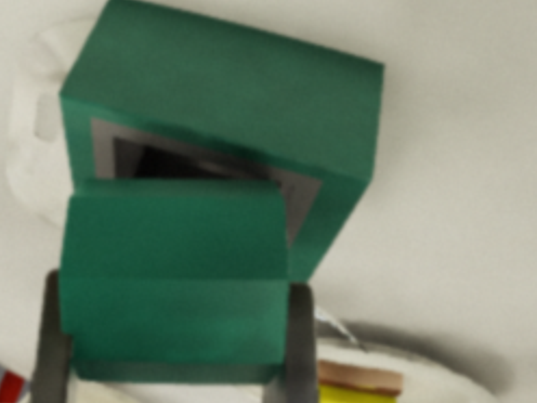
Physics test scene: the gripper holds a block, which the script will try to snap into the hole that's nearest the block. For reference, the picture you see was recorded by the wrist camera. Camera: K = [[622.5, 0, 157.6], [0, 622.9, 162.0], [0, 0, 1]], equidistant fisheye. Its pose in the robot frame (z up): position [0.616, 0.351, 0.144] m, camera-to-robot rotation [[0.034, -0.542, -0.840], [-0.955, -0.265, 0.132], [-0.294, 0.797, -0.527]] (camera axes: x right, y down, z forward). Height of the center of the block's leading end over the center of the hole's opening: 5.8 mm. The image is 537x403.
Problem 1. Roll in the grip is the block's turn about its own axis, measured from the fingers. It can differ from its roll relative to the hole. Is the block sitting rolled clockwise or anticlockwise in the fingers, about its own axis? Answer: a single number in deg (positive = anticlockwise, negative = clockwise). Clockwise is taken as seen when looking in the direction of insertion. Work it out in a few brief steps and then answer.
Across its leading end, its midline runs from (89, 198) to (271, 199)
Square in the fingers, that would run from (88, 192) to (269, 205)
So it's rolled about 7° anticlockwise
Answer: 7
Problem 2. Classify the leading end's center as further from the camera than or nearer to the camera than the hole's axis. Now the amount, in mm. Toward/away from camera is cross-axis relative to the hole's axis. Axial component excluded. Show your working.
Leading end at (180, 199), hole at (195, 206)
Gap along the axis ≈ 5.8 mm
Pushed straight in, it lands at (187, 177)
Its miss has a component of 24.6 px nearer to the camera
Scale that way ≈ 2.18 px/mm
Offset = 24.6 / 2.18 = 11.3 mm
Answer: 11.3 mm nearer
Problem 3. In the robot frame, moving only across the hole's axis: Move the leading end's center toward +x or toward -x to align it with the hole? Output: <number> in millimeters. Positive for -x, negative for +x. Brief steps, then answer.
Move to the right ≈ 3.8 mm, along [-0.08, -1.00, 0.00]
Move further from the camera ≈ 11.3 mm, along [-1.00, 0.08, 0.00]
x: 3.8 × -0.08 + 11.3 × -1.0 = -11.6 mm
Answer: 11.6
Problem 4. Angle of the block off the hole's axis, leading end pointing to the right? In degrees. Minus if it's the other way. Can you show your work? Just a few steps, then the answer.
Leading end at (180, 199)
30 mm back along its center line: (175, 329)
If it were straight, that would be at (137, 324)
The difference has a component of 37.7 px to the right
At about 5.08 px/mm, that's 37.7 / 5.08 = 7.4 mm
Its back end leans asin(7.4 / 30) = 14° that way, so its leading end points to the left
Answer: -14
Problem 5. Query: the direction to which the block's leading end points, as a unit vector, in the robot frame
[-0.02, 0.25, -0.97]
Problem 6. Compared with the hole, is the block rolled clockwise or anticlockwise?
anticlockwise
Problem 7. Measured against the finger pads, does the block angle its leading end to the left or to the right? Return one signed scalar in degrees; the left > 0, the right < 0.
0
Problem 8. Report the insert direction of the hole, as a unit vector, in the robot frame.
[0.00, 0.00, -1.00]
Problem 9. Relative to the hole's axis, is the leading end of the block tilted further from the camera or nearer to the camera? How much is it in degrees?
3° further
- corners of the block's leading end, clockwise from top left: (83, 174), (275, 175), (267, 221), (95, 219)
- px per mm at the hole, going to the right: 4.2
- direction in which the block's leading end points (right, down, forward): [0.05, -0.83, 0.56]
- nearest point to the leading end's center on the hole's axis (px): (188, 226)
